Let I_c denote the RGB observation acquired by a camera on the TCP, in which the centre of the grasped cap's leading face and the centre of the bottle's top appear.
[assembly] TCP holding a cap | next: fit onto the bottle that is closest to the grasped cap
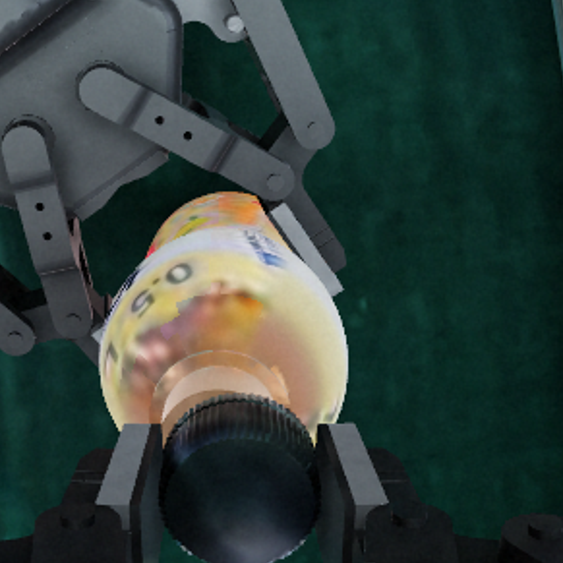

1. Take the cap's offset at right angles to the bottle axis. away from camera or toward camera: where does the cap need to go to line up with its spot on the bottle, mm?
toward camera, 1.7 mm
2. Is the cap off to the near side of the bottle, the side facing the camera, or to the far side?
far
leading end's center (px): [239, 463]
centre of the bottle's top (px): [219, 448]
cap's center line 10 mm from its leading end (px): [239, 487]
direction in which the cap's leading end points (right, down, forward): [-0.04, -0.22, 0.97]
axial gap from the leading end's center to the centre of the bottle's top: 3.6 mm
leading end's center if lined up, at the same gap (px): [219, 455]
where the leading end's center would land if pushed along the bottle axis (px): [239, 456]
